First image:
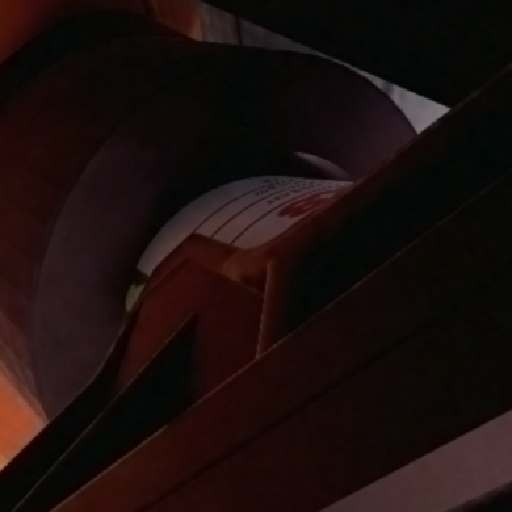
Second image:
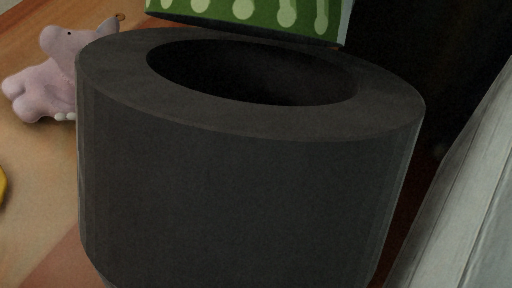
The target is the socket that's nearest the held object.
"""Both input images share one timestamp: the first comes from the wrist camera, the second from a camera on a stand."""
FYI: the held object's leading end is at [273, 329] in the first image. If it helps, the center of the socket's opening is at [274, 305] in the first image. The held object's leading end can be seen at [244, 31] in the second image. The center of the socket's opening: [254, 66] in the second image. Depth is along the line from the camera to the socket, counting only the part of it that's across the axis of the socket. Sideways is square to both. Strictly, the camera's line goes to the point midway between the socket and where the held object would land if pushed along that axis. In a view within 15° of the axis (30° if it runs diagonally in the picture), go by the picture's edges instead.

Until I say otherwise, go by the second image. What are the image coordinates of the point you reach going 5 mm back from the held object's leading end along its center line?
[247, 15]
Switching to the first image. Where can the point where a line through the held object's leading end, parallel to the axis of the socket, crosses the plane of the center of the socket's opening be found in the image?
[249, 315]
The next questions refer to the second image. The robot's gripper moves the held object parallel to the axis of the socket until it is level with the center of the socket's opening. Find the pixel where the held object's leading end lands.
[241, 60]
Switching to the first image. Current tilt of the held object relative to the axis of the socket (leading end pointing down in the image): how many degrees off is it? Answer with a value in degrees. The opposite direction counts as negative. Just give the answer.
1
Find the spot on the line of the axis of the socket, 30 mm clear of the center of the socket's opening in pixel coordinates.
[355, 348]
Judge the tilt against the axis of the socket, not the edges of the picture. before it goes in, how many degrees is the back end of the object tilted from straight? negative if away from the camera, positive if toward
+14°
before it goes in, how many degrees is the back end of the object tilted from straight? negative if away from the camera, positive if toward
+14°
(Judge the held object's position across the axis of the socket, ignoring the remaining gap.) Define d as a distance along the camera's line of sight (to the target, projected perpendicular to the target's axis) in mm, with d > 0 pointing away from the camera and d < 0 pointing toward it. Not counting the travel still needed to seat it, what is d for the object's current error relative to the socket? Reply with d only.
-4.9
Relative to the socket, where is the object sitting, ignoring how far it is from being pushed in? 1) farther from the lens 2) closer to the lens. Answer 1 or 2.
2
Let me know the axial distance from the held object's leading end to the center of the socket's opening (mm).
10.0 mm
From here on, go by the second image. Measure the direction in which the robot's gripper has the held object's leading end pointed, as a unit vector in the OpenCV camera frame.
[-0.16, 0.97, 0.18]
